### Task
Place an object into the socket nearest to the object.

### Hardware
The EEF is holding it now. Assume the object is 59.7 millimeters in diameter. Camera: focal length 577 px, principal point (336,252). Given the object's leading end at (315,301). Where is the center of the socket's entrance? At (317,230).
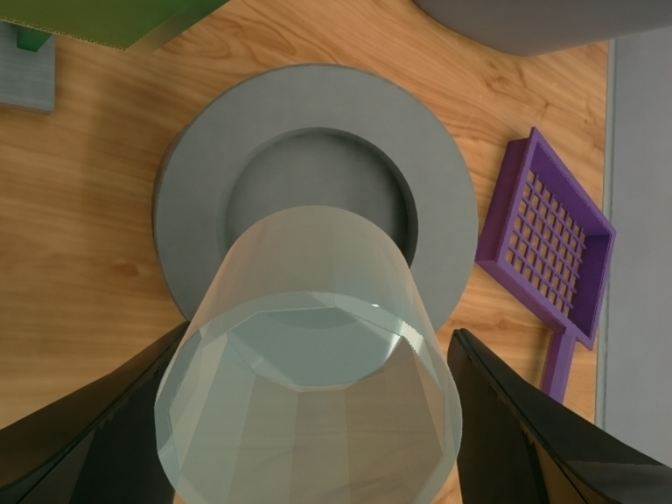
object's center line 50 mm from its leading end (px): (310,390)
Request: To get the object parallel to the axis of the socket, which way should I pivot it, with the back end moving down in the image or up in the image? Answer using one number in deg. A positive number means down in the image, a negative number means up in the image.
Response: -11
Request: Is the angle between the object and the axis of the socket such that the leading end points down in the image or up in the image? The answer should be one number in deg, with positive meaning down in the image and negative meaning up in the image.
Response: -11
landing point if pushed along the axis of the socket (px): (315,294)
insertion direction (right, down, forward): [-0.04, -0.12, 0.99]
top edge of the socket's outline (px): (317,127)
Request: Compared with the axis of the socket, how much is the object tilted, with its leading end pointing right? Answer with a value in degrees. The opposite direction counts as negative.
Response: 1
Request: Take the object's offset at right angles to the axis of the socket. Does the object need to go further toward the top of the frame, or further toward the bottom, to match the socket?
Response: Further toward the top
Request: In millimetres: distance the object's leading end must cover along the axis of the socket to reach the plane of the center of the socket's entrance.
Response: Unclear from nearly end-on: probably 2 to 21 mm. A look from the side would help.
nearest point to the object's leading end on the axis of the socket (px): (318,233)
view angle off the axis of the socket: 5°
